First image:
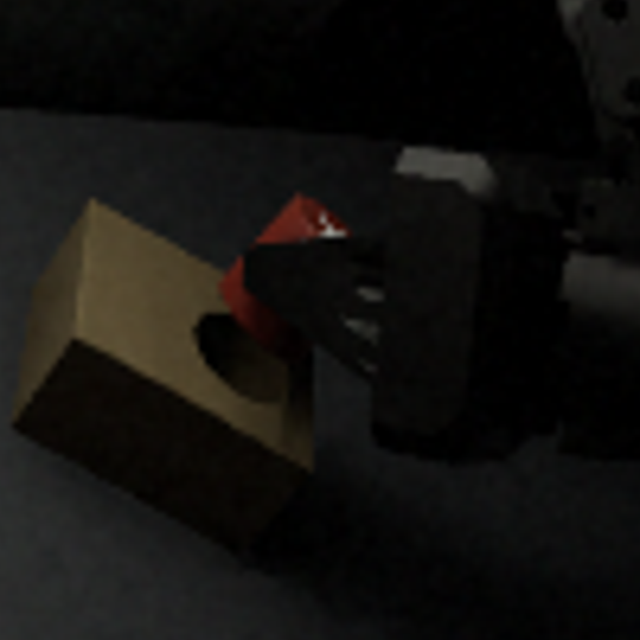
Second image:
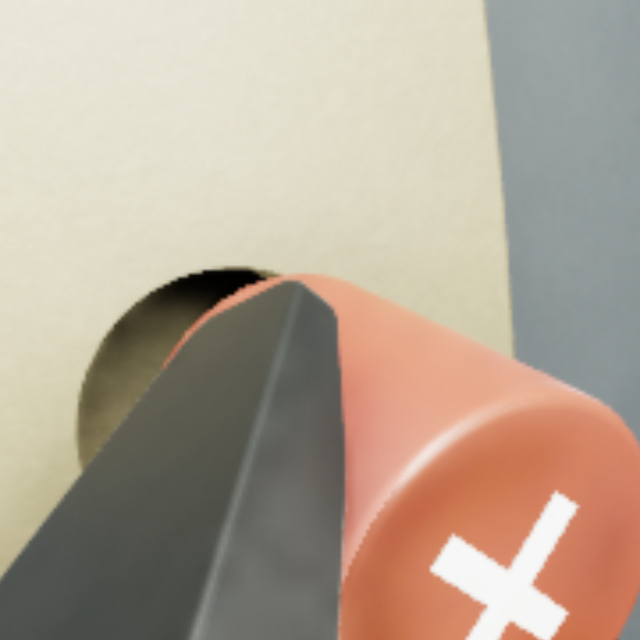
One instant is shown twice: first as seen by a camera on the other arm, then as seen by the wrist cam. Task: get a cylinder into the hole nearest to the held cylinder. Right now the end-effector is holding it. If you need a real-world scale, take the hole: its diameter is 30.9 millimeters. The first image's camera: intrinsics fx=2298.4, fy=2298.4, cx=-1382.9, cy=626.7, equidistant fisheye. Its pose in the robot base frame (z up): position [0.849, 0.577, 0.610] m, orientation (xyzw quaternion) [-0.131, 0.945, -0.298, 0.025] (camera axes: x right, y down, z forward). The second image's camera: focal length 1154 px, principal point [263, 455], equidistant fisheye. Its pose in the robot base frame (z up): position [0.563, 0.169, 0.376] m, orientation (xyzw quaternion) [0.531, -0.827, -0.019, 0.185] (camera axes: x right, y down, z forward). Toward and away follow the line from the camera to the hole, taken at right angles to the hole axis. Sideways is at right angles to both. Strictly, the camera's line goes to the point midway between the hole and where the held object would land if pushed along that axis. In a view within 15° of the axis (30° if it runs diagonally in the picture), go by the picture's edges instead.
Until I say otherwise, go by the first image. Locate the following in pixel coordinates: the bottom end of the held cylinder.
[258, 322]
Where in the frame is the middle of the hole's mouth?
[242, 357]
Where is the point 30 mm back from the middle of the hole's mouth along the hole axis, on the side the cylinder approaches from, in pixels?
[300, 278]
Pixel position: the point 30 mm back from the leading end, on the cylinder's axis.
[331, 240]
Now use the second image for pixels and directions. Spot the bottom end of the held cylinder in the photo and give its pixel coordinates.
[283, 431]
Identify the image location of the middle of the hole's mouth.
[234, 427]
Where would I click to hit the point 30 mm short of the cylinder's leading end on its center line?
[498, 580]
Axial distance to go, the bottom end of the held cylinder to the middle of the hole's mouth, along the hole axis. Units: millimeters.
10.6 mm
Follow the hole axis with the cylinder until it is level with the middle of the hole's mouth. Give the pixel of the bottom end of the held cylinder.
[250, 408]
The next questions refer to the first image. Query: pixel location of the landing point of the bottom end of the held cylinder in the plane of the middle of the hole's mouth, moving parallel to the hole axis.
[237, 350]
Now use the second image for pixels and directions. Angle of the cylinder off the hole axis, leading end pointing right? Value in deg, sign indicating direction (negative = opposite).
-12
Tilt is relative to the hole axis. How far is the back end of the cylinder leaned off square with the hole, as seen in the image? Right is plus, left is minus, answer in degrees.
12°
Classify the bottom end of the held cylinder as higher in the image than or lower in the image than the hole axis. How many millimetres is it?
higher, 1.8 mm
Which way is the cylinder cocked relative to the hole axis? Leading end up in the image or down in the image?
up
